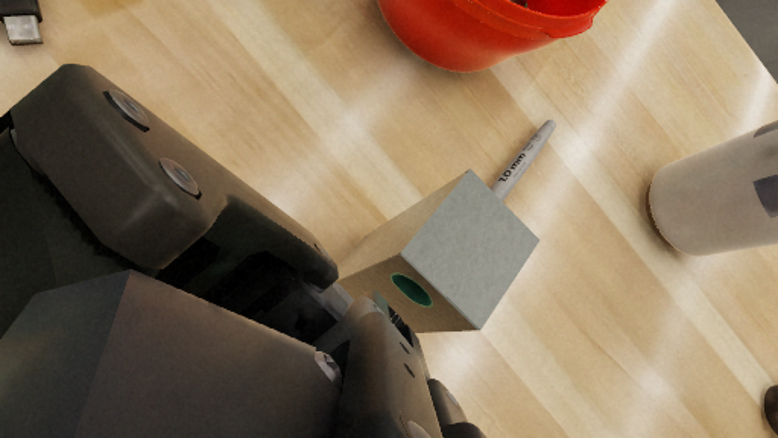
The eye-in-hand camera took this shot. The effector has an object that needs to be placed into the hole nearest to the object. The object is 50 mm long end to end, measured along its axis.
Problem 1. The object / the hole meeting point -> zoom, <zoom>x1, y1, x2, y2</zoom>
<zoom>330, 220, 490, 380</zoom>
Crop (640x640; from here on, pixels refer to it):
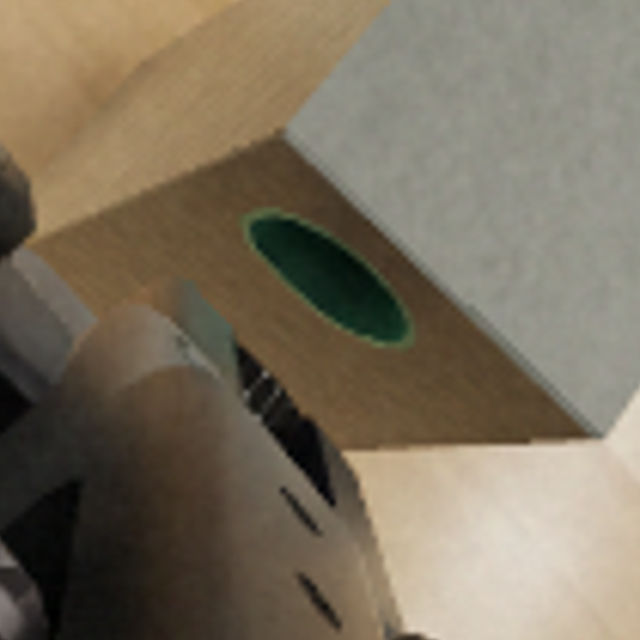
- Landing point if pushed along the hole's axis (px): (329, 280)
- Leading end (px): (251, 380)
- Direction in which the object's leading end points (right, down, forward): [0.70, -0.61, 0.38]
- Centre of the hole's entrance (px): (326, 277)
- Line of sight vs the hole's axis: 70°
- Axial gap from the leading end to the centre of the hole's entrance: 10.6 mm
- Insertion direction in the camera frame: [0.60, -0.68, 0.43]
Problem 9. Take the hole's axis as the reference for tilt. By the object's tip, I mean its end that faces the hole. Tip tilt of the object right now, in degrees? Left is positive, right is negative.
-7°
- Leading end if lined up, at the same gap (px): (247, 377)
